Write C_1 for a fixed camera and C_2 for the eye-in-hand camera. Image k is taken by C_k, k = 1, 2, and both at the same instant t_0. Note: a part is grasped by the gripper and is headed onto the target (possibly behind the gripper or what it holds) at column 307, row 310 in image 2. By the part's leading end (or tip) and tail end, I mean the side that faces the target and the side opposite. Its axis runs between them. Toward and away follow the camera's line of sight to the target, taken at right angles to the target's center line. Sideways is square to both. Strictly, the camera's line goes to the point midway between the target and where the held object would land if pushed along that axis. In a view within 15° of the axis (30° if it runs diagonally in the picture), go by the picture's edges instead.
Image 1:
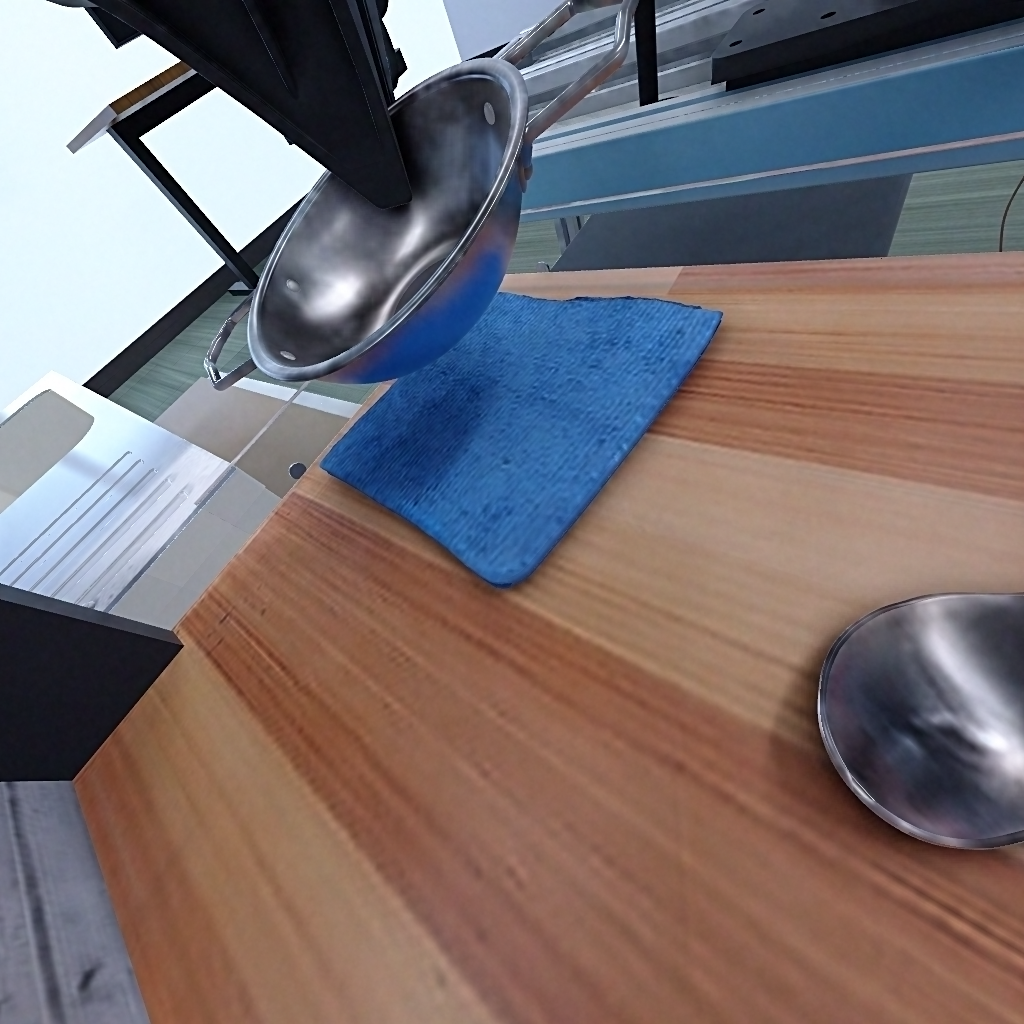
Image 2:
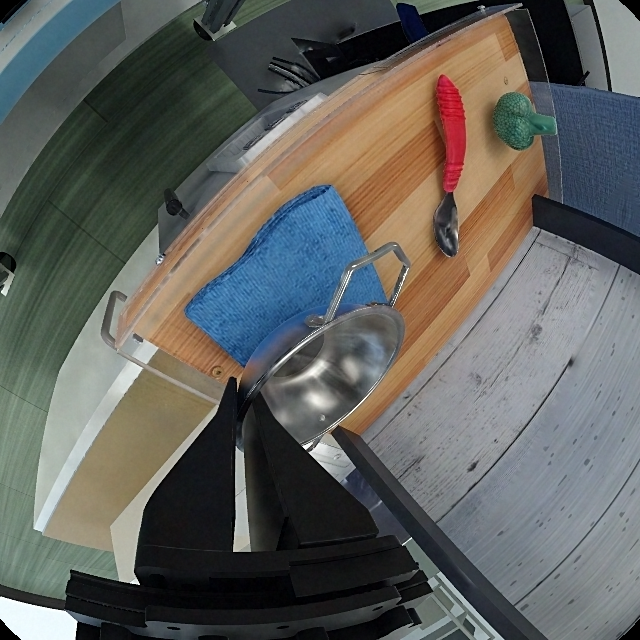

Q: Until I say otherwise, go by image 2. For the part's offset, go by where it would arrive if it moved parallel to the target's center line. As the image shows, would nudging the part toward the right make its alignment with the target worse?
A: No

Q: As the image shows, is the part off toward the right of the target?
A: No

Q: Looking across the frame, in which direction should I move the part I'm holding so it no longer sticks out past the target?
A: To the right.

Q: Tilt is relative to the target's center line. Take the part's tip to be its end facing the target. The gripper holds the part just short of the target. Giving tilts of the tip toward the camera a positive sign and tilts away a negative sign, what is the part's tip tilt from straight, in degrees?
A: +14°

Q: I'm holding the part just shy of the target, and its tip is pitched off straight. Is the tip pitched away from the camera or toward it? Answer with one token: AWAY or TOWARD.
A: TOWARD

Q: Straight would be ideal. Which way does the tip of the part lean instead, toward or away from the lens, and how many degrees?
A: Toward the lens, 14°
